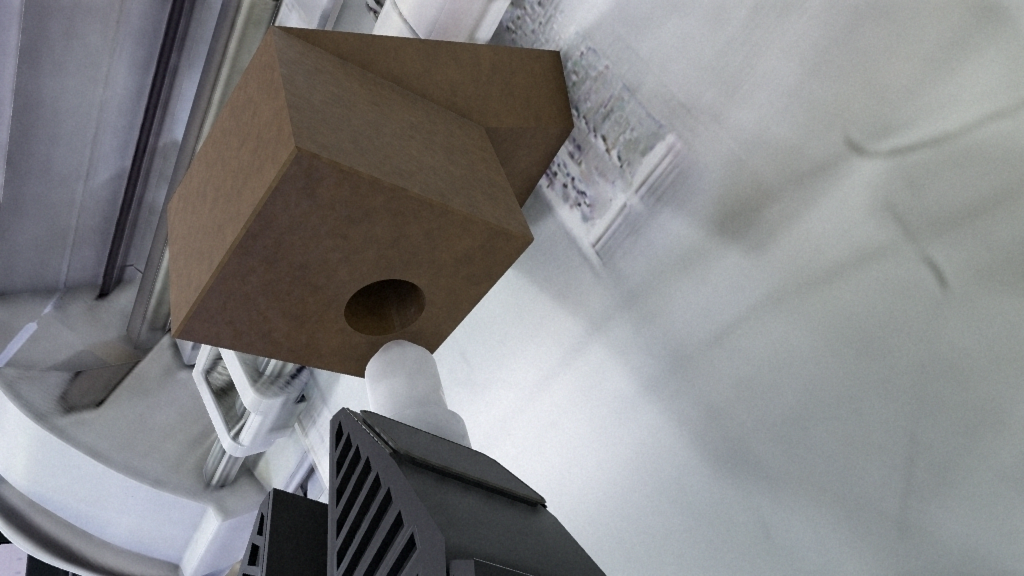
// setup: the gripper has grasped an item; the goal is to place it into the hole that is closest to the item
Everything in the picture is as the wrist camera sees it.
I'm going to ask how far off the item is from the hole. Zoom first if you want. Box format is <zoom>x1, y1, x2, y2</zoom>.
<zoom>250, 210, 510, 470</zoom>
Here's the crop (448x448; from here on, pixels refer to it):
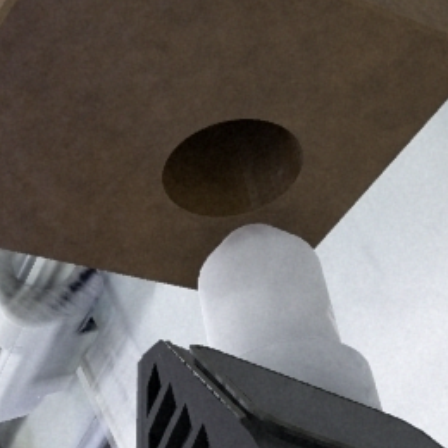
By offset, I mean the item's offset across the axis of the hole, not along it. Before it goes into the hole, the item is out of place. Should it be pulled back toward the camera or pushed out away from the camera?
Pulled back
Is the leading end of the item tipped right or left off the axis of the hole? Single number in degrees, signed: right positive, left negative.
1
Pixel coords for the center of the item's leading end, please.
(251, 240)
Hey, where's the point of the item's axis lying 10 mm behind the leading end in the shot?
(266, 308)
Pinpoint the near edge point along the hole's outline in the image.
(221, 122)
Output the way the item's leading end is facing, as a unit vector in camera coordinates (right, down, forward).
[-0.26, -0.70, 0.66]
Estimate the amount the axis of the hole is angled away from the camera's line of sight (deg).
49°
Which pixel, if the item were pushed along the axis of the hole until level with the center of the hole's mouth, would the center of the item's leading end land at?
(242, 205)
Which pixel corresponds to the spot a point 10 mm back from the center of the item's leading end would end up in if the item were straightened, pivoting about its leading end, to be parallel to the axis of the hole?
(269, 308)
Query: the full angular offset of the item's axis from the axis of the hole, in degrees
2°
